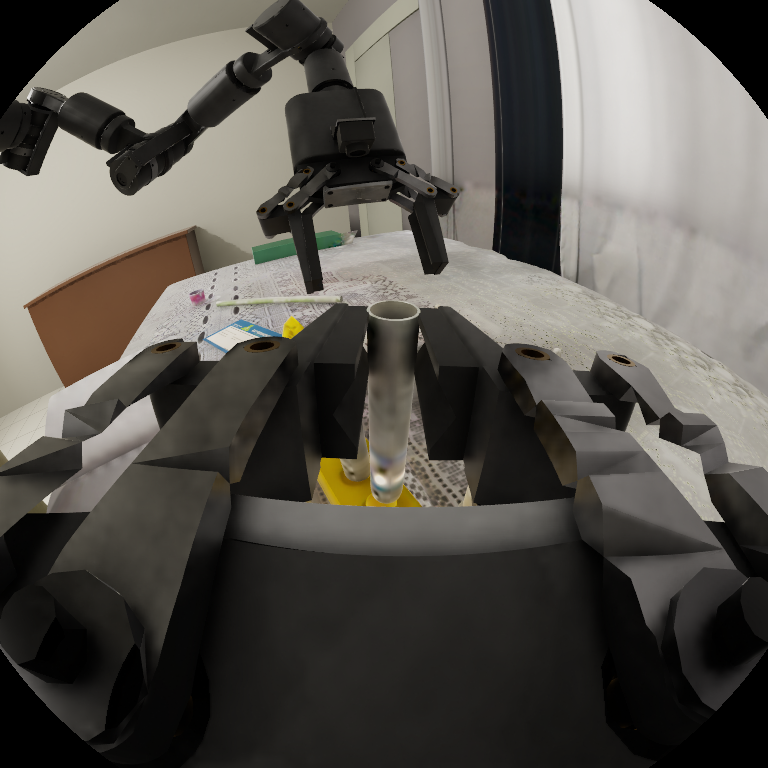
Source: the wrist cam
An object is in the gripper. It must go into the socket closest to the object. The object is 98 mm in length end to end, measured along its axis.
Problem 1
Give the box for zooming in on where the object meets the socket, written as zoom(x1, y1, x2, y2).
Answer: zoom(330, 400, 490, 560)
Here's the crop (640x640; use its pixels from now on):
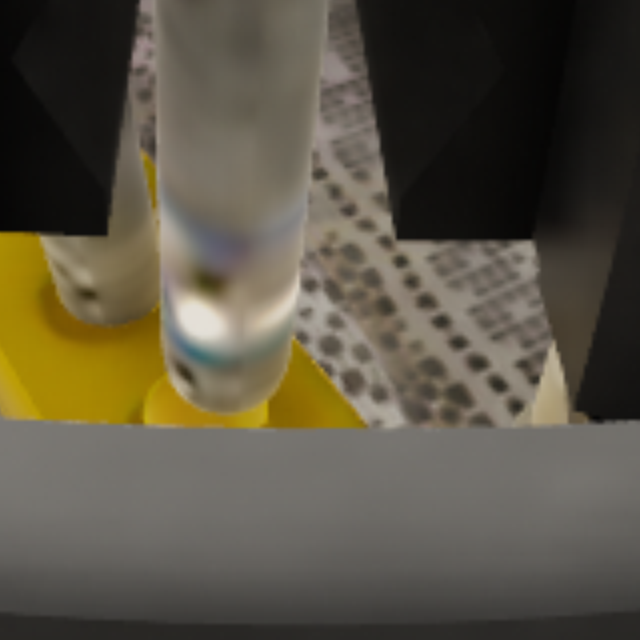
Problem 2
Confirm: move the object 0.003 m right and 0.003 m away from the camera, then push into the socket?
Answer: Not yet. That move goes the wrong way. Tilt the object's top 4.9 deg left, pivoting on its lower end. Shift the object 0.003 m left and 0.003 m away from the camera. Then push it straight in.
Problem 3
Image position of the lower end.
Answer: (225, 378)
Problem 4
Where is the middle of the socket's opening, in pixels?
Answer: (205, 410)
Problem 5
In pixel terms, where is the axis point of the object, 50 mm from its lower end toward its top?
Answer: (237, 93)
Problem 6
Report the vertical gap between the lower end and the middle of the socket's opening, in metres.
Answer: 0.012 m
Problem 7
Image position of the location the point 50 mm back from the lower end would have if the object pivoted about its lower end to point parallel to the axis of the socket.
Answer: (194, 95)
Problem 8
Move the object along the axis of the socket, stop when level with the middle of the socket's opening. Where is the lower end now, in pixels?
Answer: (230, 425)
